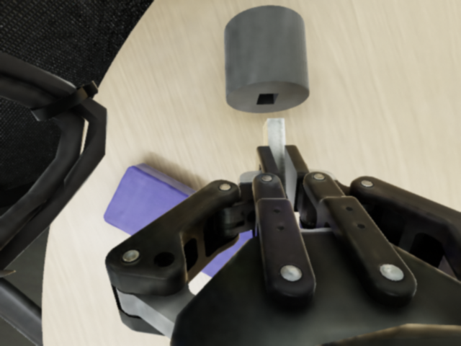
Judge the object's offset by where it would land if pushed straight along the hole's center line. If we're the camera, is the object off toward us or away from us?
toward us

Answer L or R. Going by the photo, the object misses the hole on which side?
R

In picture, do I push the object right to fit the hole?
No

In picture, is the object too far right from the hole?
Yes
